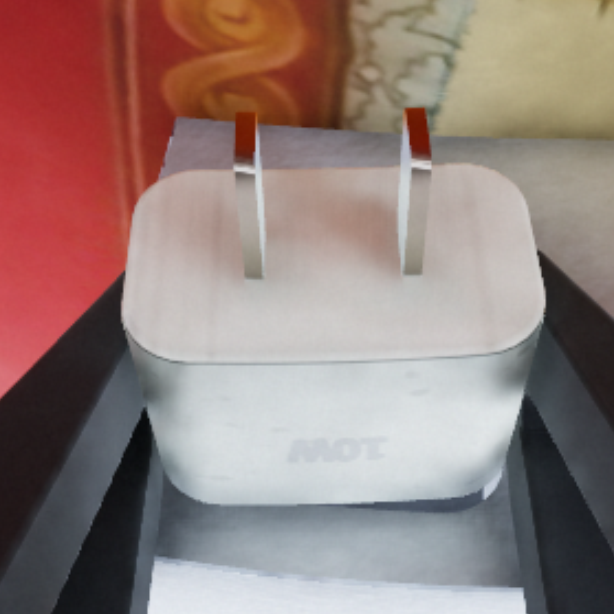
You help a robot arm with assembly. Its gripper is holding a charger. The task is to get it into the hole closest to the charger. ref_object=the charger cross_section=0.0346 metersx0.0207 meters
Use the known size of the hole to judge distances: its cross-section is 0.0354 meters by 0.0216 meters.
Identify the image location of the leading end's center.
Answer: (333, 420)

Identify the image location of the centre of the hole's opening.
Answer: (335, 415)

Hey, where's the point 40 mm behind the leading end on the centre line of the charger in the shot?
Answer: (331, 185)

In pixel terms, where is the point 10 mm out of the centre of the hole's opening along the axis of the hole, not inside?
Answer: (332, 373)

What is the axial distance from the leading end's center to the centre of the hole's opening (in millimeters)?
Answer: 2 mm

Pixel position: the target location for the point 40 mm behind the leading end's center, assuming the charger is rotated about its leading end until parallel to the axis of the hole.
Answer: (320, 195)

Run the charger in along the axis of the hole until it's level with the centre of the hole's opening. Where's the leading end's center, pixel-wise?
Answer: (333, 428)

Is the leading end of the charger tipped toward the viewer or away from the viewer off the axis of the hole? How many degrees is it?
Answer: Toward, 1.4°

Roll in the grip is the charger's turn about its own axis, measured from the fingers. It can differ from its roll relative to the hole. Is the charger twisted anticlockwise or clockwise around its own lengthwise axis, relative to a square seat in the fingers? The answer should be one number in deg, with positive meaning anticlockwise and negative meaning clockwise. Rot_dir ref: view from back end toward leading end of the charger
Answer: 1.4

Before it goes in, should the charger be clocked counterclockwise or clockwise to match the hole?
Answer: clockwise

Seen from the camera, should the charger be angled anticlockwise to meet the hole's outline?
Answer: No

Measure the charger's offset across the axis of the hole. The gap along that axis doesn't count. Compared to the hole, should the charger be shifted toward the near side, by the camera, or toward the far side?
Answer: Toward the far side, 2 mm.

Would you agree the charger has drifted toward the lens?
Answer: Yes

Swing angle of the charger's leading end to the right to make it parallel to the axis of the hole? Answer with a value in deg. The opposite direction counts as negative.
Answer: 1.4
